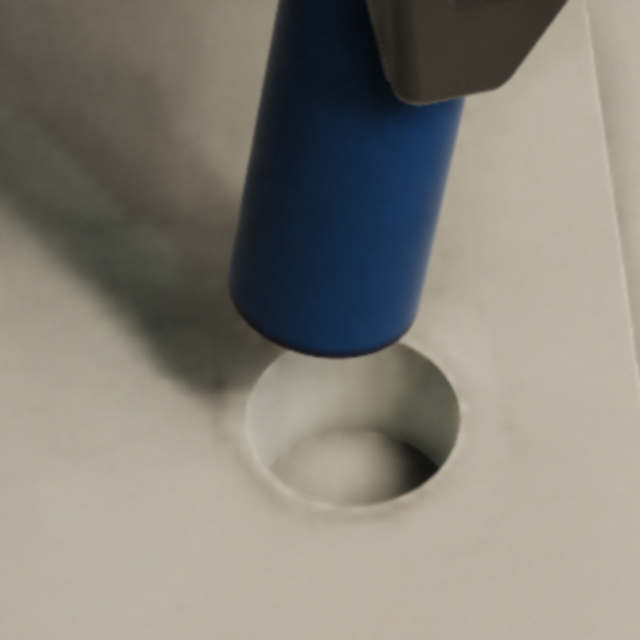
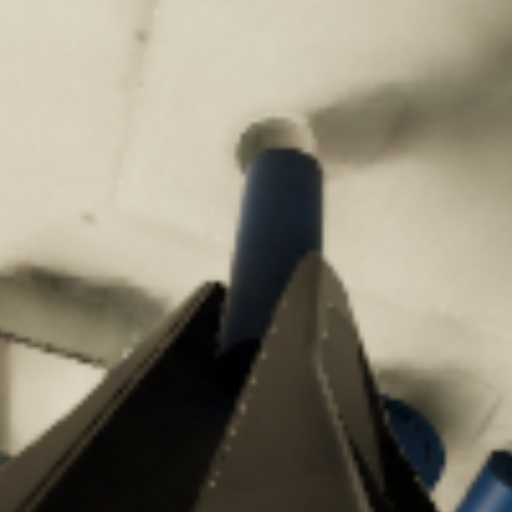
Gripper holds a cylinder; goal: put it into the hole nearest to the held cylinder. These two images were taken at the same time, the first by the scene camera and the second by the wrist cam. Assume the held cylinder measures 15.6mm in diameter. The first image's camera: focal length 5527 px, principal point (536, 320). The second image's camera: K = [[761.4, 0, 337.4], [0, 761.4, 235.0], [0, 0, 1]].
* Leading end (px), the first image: (323, 292)
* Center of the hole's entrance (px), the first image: (353, 417)
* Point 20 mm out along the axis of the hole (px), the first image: (352, 268)
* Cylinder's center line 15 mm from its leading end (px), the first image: (350, 158)
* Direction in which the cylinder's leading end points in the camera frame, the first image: [-0.17, 0.70, 0.70]
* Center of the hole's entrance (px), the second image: (277, 156)
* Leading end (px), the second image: (284, 178)
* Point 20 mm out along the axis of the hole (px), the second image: (263, 198)
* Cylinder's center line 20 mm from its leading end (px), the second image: (279, 246)
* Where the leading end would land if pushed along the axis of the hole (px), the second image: (292, 151)
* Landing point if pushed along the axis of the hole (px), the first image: (324, 393)
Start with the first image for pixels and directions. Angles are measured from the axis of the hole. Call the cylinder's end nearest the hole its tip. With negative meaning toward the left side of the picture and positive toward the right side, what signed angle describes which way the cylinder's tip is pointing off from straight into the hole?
-9°
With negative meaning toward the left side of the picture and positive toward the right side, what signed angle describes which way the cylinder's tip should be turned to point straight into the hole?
+9°
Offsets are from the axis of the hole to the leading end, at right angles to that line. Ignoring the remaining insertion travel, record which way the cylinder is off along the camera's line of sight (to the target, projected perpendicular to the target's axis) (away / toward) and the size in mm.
Away, 2.5 mm
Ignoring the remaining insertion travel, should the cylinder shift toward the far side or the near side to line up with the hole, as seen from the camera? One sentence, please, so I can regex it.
It should shift toward the near side.
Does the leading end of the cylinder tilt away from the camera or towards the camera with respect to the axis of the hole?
Towards
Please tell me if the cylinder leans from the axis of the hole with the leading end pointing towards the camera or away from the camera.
Towards
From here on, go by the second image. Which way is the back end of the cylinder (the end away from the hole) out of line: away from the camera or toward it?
Away from the camera
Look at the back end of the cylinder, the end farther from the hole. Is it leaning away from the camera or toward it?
Away
